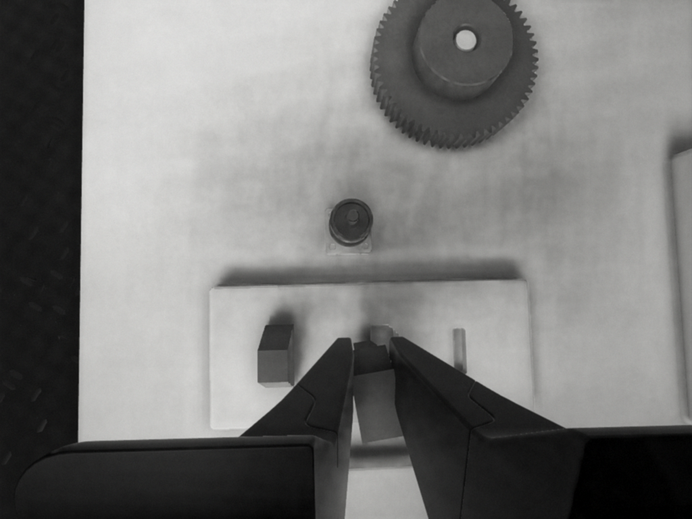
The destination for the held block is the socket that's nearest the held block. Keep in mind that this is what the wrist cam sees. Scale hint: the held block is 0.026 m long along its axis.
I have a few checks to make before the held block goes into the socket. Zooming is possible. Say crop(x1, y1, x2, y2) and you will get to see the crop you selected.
crop(300, 270, 450, 420)
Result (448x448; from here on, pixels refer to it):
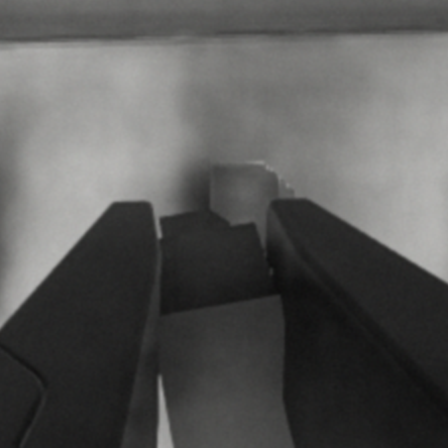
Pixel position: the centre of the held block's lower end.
(203, 276)
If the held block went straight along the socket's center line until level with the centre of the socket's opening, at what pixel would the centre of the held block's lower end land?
(201, 271)
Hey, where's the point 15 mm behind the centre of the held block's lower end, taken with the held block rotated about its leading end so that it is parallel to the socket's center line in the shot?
(218, 311)
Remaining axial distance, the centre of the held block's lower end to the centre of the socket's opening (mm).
Can't tell exactly from nearly end-on: roughly 0 to 5 mm. A side view would settle it.
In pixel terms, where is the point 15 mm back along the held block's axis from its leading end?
(218, 344)
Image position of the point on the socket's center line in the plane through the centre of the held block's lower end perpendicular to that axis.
(254, 244)
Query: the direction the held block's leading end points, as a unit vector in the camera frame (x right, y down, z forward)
[-0.04, -0.19, 0.98]
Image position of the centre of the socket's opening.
(251, 239)
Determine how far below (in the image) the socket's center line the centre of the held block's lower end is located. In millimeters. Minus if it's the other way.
+4
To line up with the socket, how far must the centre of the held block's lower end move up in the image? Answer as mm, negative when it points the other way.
+4
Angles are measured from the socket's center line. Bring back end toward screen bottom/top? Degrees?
Toward screen top, 14°
